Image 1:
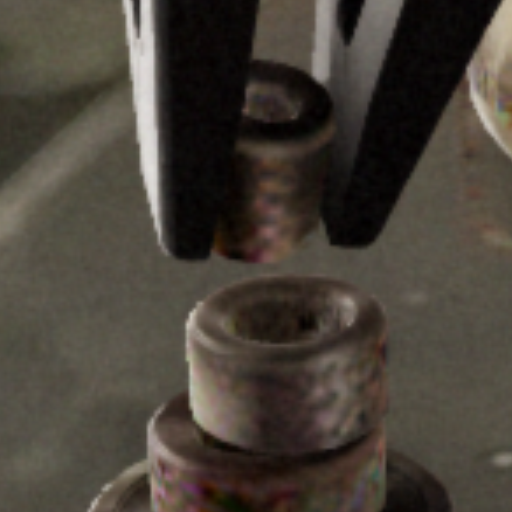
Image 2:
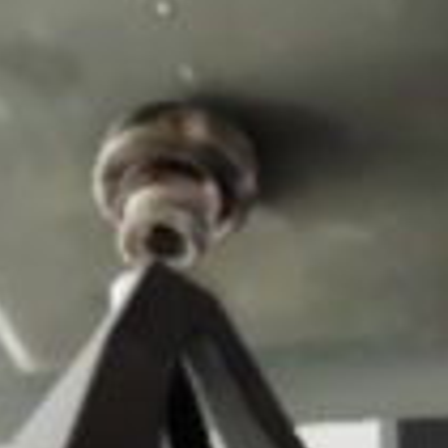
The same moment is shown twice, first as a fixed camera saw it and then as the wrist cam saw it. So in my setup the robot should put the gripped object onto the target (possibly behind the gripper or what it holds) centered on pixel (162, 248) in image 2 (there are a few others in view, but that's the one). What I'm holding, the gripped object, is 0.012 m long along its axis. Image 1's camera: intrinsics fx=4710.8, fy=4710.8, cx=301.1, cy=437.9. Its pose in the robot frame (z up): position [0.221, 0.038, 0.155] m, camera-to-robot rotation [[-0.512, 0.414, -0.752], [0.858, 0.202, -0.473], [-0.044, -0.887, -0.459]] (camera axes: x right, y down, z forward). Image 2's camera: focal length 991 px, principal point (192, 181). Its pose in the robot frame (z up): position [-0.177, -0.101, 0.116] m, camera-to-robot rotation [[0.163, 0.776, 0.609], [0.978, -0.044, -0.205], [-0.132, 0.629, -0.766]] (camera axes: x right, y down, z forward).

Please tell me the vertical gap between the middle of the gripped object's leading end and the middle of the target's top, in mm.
8

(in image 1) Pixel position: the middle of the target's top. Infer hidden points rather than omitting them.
(286, 311)

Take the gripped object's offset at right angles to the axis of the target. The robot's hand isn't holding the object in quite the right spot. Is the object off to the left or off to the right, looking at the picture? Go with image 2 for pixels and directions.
It's off to the left.

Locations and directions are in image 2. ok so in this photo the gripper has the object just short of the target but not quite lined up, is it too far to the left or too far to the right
too far to the left

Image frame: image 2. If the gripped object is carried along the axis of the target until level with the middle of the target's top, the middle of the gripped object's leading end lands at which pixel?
(151, 255)

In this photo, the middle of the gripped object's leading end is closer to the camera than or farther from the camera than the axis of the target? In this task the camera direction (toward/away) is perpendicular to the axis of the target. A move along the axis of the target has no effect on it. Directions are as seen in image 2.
farther

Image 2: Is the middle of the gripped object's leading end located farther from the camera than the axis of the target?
yes

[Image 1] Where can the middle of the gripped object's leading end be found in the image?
(247, 223)

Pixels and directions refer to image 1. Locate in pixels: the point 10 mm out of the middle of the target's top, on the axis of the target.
(280, 197)

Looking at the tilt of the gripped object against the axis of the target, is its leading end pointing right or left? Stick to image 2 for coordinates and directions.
left

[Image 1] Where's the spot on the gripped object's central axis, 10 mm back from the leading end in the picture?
(264, 122)

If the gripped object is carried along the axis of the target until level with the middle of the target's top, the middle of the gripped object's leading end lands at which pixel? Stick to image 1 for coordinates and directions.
(252, 314)

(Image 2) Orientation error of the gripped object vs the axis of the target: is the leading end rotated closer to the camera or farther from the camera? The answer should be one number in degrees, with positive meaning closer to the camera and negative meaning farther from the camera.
0

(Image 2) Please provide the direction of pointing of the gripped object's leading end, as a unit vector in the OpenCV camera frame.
[-0.16, -0.67, 0.72]

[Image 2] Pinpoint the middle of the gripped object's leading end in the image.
(143, 287)

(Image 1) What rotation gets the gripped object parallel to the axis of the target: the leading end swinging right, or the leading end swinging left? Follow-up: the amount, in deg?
10° right

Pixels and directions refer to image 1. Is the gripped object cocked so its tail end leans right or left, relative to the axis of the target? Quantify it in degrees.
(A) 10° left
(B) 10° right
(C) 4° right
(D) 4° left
B

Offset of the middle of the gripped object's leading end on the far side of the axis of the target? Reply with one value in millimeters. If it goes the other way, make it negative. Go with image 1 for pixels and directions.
0
